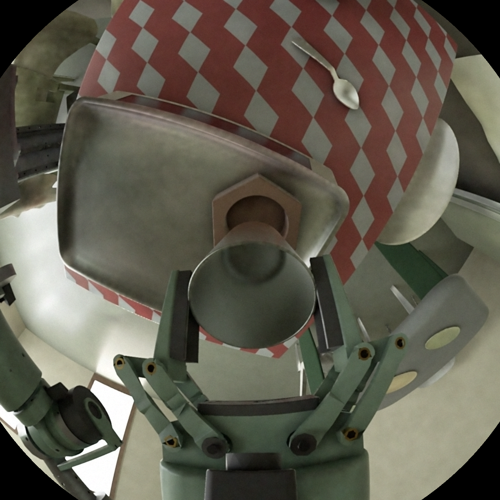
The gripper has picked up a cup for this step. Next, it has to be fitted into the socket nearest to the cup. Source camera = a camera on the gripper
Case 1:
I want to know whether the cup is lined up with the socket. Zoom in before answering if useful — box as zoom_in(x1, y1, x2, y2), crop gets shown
zoom_in(120, 130, 360, 370)
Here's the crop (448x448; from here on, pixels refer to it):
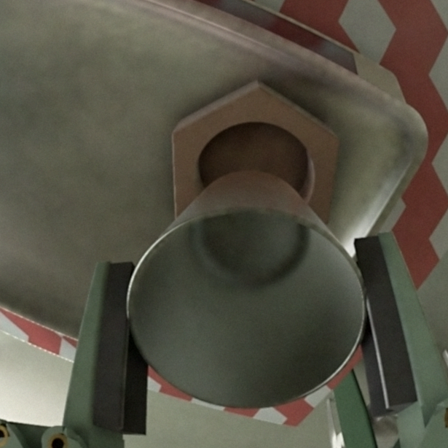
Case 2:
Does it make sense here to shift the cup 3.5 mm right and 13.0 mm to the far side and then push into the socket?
Not yet. That move goes the wrong way. Tilt the cup's rear end 9° to the far side, pivoting on its leading end. Shift the cup 3.5 mm right and 13.0 mm to the near side. Then guide it straight in.
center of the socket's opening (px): (254, 180)
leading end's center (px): (249, 229)
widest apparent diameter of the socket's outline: 121 px
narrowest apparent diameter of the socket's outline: 111 px
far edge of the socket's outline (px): (257, 233)
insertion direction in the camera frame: [0.00, -0.47, 0.88]
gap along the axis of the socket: 25.4 mm
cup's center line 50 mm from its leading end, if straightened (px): (251, 301)
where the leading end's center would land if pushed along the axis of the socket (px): (248, 205)
